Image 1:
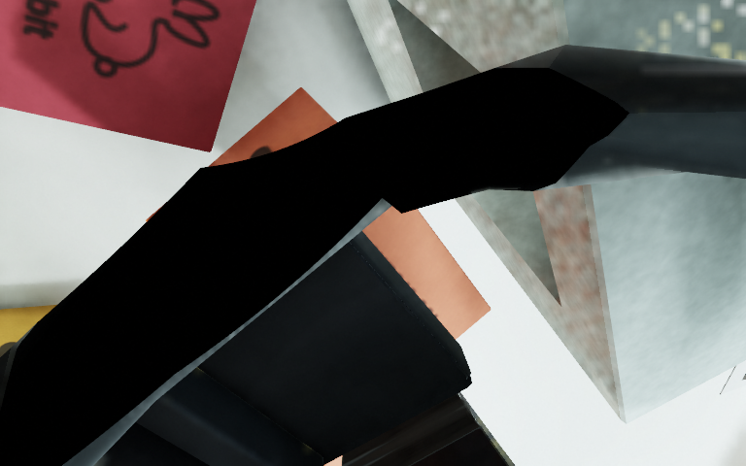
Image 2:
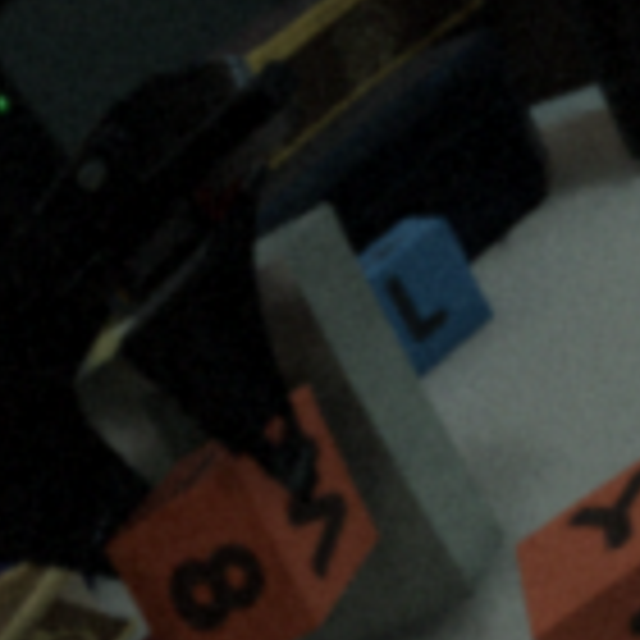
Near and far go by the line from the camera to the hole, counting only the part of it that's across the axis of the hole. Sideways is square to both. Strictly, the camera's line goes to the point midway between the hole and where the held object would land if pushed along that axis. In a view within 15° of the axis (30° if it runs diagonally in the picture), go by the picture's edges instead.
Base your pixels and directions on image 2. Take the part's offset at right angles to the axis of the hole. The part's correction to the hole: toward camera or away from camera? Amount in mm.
Away from camera, 9 mm.
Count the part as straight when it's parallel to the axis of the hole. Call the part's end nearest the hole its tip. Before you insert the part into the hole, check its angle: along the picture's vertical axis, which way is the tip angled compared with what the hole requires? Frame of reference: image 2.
Down
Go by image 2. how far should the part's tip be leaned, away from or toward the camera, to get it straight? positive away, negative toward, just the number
-11°
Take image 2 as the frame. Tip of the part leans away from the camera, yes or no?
Yes
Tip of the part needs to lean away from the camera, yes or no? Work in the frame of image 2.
No
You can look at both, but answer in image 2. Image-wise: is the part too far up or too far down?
Too far down
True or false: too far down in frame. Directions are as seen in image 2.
True
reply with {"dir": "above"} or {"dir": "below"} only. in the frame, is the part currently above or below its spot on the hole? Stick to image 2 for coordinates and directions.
{"dir": "below"}
